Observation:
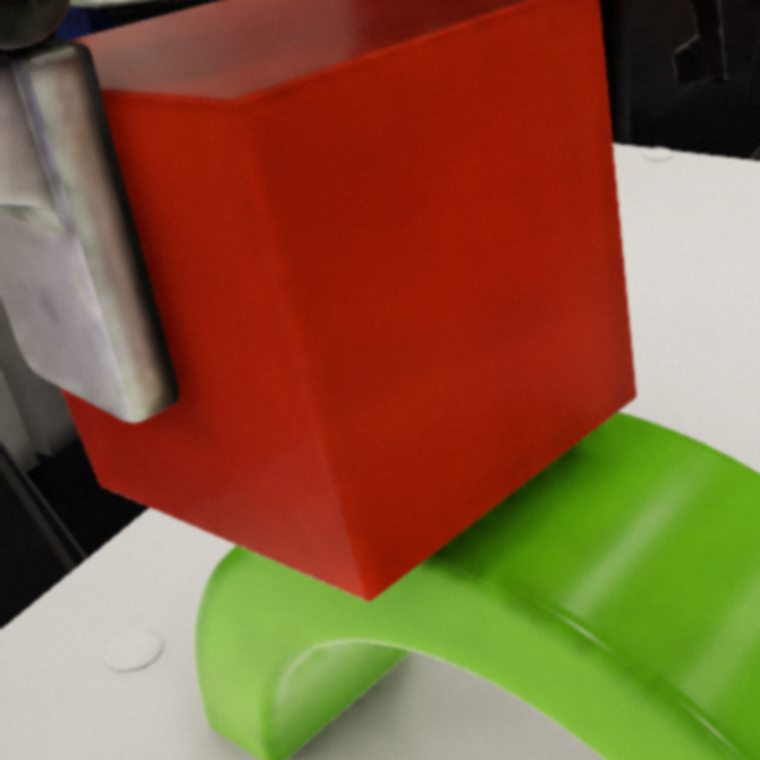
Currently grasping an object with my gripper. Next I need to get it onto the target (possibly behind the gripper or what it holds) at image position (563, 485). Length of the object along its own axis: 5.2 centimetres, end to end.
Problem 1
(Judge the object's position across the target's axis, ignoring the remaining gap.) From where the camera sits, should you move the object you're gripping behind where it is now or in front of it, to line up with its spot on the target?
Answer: In front
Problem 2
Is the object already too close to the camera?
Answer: No
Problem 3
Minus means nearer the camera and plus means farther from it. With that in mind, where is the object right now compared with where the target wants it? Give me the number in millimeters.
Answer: +8.3 mm
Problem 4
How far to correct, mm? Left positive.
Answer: -23.8 mm
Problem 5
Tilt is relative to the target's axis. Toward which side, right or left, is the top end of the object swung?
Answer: left
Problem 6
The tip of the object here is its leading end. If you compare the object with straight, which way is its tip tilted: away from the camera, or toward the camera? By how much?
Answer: Toward the camera, 4 degrees
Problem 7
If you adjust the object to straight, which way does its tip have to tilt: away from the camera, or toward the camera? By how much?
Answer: Away from the camera, 4 degrees
